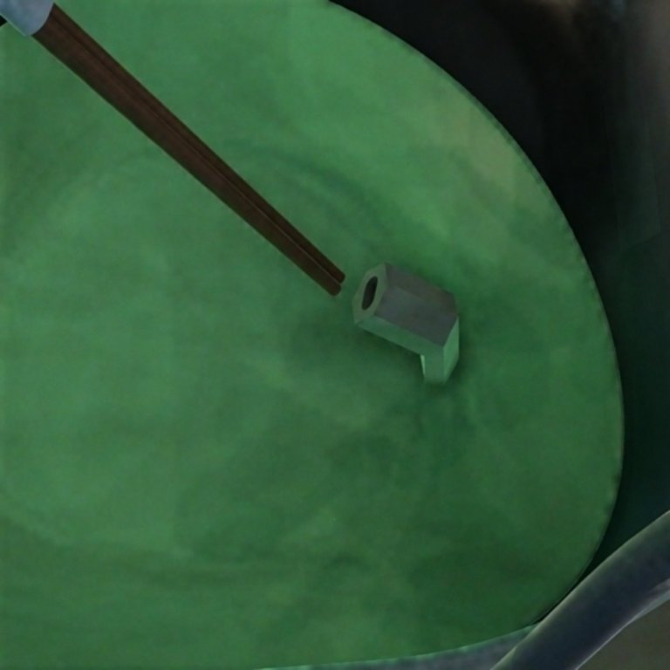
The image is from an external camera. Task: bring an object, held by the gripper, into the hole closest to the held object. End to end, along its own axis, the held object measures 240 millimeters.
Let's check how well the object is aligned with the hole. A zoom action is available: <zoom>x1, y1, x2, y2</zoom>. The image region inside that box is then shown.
<zoom>240, 190, 410, 360</zoom>
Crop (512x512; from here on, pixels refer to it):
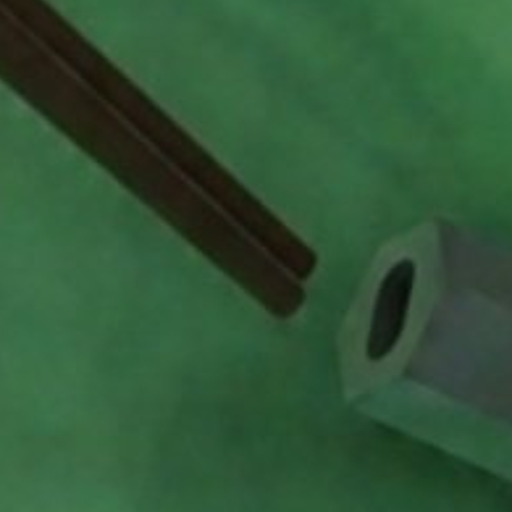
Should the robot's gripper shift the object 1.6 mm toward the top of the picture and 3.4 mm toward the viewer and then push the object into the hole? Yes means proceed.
No. Swing the object's back end 13.7 deg toward the bottom of the picture and 13.6 deg away from the viewer, pivoting on its leading end. Then make that move, and push it straight in.
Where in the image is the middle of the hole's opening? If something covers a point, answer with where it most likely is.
(390, 309)
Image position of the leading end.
(296, 286)
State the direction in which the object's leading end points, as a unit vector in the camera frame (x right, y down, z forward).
[0.60, 0.53, 0.60]
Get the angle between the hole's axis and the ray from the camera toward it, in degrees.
65.4
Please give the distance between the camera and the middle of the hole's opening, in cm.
57.3 cm
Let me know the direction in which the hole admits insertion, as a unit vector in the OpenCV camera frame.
[0.83, 0.38, 0.41]
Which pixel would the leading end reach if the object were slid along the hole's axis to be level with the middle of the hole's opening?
(368, 319)
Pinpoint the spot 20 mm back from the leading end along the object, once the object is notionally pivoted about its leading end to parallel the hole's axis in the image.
(108, 198)
